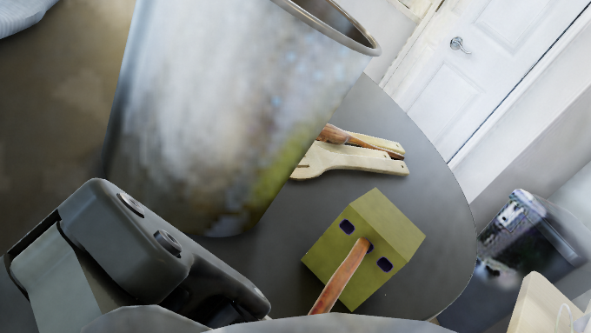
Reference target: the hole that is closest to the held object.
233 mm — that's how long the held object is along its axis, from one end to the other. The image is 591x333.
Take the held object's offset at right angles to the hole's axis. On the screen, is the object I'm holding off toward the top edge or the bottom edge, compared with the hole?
top
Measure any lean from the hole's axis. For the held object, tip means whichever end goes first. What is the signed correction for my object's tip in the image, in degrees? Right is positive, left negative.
7°
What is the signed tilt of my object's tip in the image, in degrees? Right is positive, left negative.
-7°
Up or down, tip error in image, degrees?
Up 2°
